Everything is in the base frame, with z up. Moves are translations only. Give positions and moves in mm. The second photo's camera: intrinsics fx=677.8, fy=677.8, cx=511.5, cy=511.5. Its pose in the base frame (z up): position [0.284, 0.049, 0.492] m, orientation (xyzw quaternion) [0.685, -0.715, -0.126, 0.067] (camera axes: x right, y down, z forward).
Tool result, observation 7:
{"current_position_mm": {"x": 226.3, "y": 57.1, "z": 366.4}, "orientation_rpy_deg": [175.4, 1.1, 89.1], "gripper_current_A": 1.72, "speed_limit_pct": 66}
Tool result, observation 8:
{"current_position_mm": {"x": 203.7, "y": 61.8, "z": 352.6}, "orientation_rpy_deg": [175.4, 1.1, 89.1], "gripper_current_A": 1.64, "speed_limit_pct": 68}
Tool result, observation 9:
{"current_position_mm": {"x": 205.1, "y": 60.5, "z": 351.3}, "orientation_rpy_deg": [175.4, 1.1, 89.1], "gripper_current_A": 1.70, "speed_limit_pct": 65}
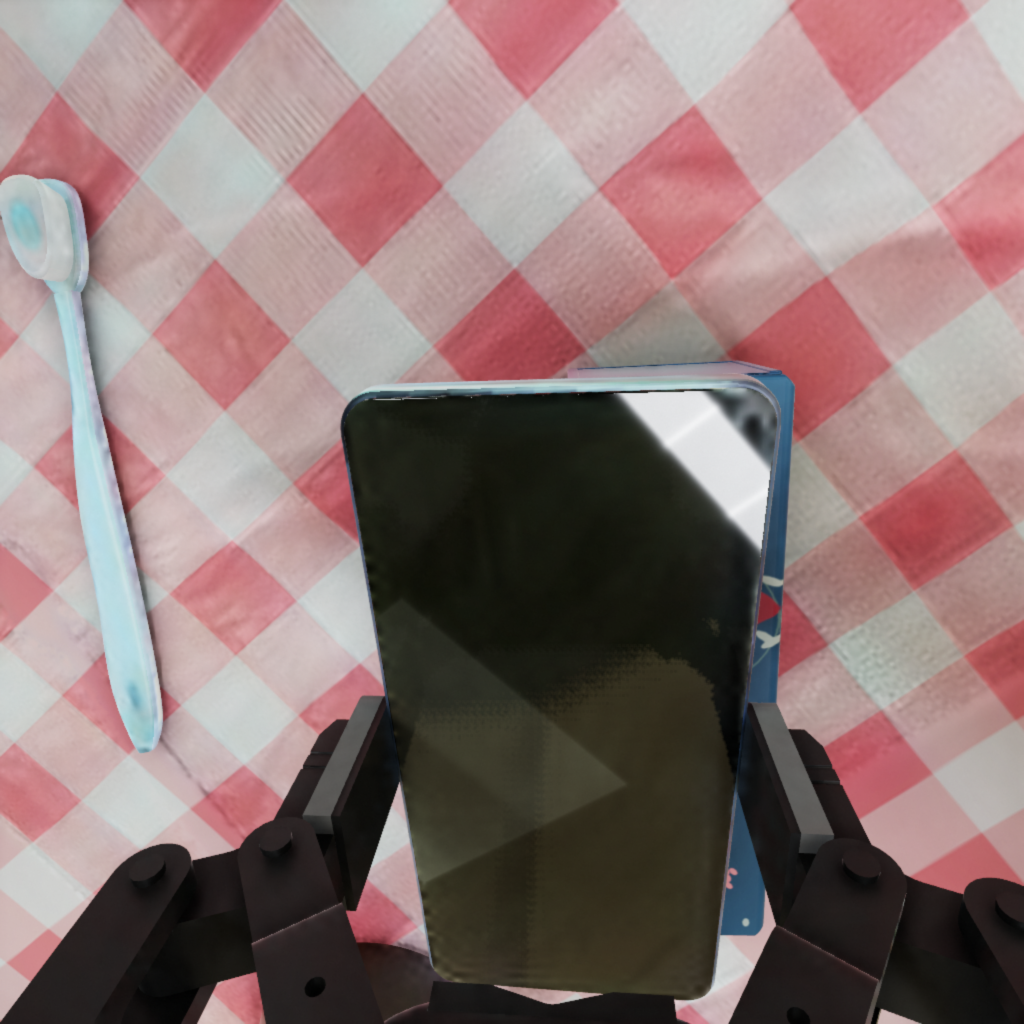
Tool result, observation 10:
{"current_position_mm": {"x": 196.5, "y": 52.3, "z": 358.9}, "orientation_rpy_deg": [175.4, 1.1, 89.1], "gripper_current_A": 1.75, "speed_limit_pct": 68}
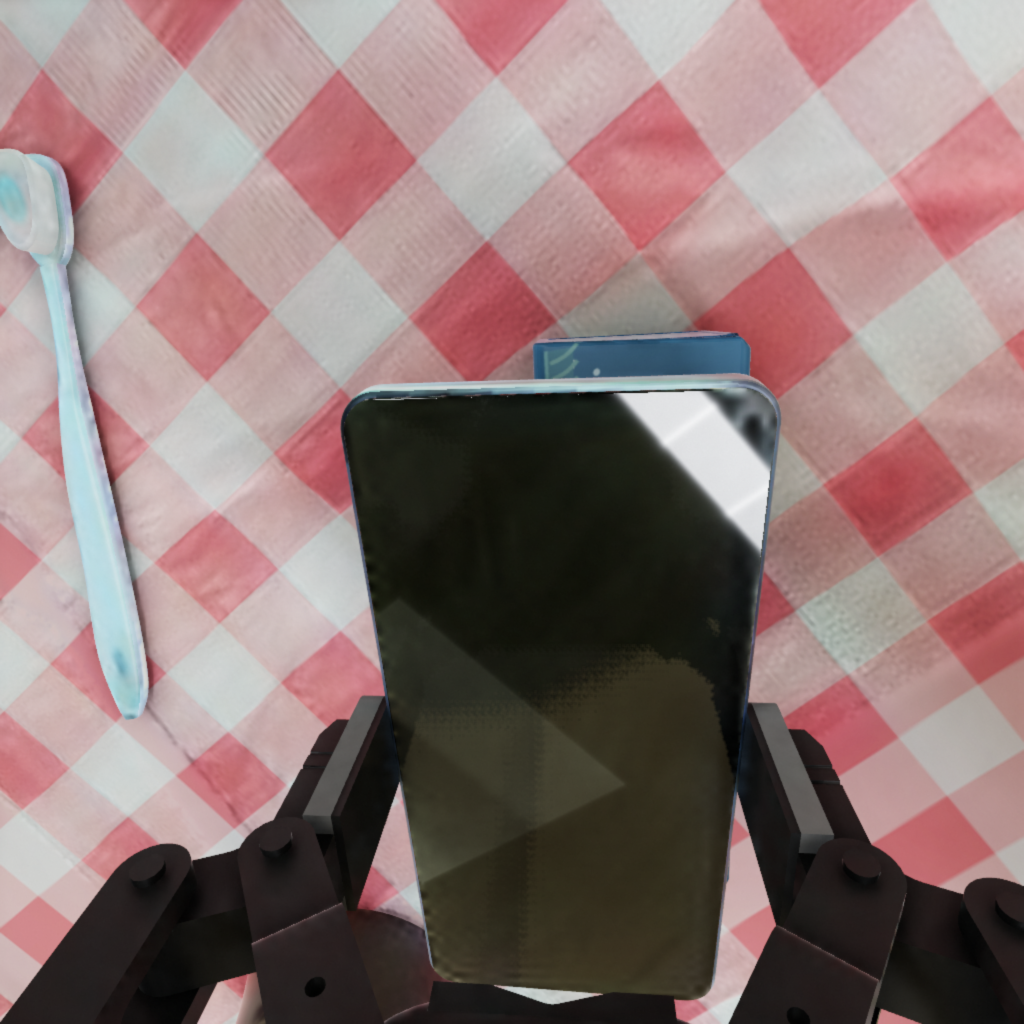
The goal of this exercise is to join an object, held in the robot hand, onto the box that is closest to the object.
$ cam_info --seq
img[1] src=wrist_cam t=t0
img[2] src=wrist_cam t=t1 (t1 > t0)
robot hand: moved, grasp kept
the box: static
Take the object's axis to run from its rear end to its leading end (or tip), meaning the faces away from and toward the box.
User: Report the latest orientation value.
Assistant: [175.4, 1.1, 89.1]
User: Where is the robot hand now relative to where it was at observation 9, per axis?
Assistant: {"x": -8.6, "y": -8.2, "z": 7.6}
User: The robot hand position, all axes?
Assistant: {"x": 196.5, "y": 52.3, "z": 358.9}
